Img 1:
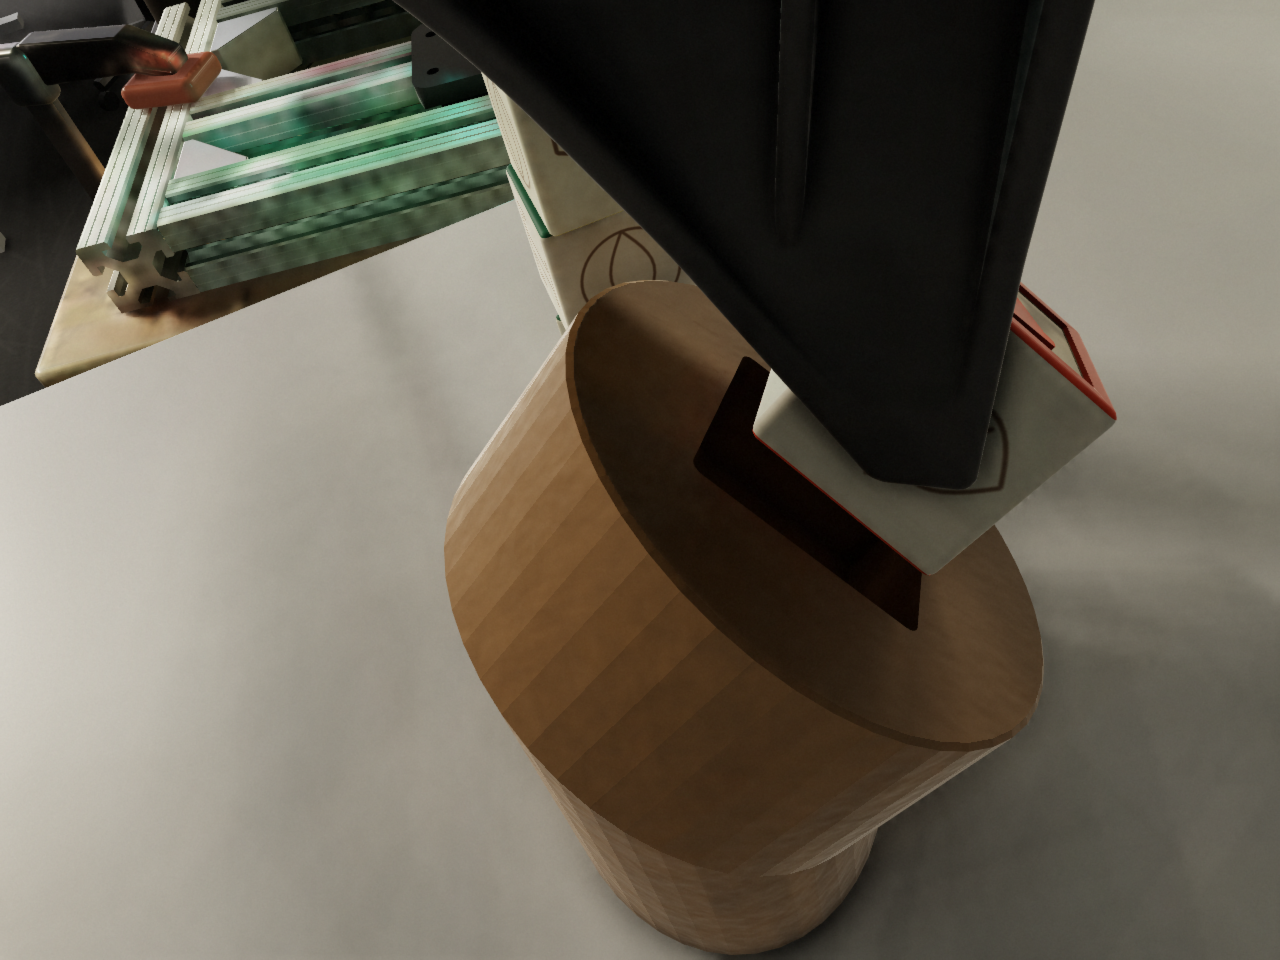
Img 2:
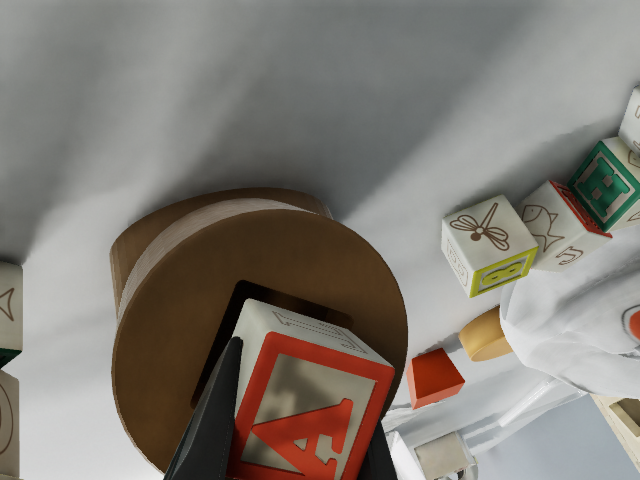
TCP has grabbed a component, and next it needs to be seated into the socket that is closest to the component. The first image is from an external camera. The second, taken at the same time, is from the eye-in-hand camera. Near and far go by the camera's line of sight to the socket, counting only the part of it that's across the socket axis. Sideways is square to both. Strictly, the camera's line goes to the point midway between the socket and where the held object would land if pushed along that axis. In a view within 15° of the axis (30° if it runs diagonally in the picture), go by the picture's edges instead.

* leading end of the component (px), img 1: (845, 458)
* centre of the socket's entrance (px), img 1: (823, 481)
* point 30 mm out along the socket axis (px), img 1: (978, 326)
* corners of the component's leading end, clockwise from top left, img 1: (772, 350), (924, 476), (930, 584), (746, 434)
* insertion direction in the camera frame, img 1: [-0.54, 0.64, 0.55]
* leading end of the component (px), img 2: (279, 367)
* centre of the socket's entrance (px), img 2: (276, 360)
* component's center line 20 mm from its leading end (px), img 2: (299, 398)
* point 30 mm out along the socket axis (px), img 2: (312, 415)
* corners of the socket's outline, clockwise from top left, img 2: (238, 278), (356, 316), (309, 433), (187, 409)
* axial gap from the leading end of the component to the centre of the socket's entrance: 5 mm
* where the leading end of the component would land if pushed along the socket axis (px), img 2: (275, 360)
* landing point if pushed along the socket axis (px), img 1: (822, 480)
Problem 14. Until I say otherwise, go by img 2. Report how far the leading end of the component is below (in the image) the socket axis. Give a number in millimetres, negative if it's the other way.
0
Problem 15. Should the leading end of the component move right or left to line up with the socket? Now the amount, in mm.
0 mm
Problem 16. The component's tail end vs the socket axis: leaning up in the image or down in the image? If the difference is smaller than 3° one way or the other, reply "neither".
up
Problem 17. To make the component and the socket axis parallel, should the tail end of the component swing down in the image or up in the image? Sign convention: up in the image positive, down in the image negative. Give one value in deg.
-4
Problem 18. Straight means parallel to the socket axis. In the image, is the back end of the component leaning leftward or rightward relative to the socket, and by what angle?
Leftward, 3°
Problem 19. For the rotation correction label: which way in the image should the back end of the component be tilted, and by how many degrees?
Right, 3°
